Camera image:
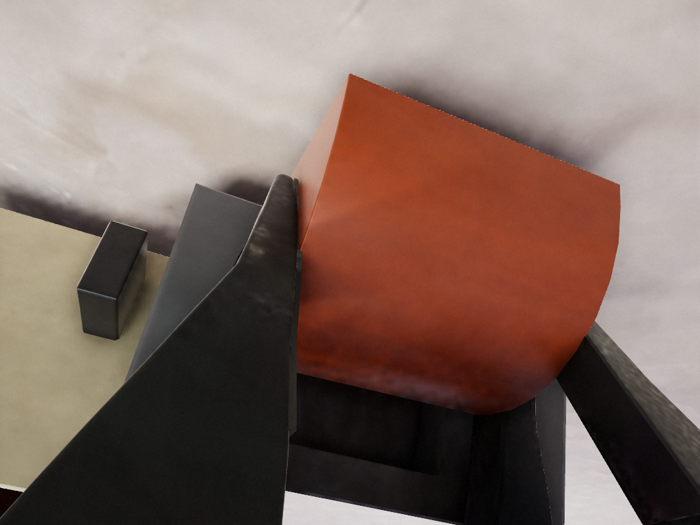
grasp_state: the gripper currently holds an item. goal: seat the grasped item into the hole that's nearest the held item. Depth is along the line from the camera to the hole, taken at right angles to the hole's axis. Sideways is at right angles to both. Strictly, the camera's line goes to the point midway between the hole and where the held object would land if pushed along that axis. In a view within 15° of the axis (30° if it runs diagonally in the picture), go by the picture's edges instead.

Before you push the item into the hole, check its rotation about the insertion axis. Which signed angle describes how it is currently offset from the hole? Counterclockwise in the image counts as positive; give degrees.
+2°
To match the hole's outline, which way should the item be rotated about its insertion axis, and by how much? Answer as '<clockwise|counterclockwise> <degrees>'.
clockwise 2
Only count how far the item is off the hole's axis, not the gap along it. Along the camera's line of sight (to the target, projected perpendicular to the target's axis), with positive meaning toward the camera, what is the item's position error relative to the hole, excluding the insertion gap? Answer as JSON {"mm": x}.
{"mm": -11}
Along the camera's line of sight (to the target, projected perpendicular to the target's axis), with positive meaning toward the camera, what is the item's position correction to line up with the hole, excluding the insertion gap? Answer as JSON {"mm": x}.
{"mm": 11}
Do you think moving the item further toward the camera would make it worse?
No
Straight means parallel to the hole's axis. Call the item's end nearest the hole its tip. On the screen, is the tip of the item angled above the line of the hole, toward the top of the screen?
Yes
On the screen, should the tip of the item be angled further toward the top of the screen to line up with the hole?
No
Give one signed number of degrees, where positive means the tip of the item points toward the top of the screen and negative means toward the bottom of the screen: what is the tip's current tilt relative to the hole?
2
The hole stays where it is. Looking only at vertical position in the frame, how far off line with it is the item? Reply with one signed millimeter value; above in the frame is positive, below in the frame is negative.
+6 mm
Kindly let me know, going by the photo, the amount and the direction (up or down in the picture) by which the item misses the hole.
Up, 6 mm
